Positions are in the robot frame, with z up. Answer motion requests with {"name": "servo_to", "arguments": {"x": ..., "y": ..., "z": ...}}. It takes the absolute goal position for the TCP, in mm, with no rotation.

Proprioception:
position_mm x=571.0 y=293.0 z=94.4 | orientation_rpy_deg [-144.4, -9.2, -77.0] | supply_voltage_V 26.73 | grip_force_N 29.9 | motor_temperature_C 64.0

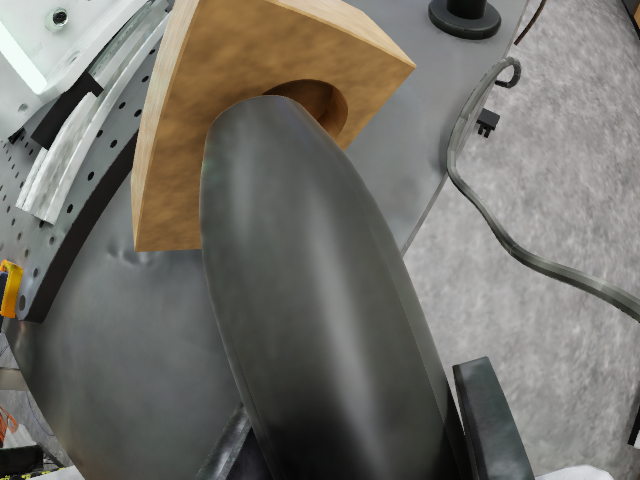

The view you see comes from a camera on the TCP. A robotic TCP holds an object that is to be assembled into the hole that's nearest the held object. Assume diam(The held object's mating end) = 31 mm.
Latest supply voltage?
26.73 V
